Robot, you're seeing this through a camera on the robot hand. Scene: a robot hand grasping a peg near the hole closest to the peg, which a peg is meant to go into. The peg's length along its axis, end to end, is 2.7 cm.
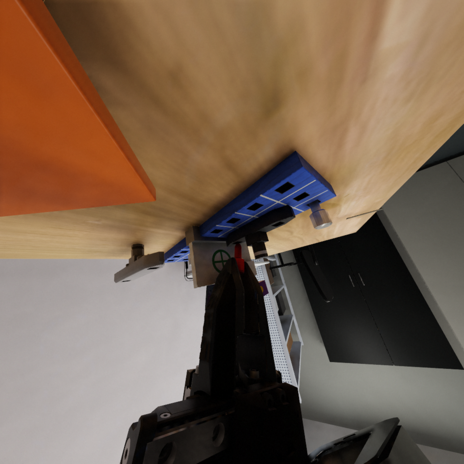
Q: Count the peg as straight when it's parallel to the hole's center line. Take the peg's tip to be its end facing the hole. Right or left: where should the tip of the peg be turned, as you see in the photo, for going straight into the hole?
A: left
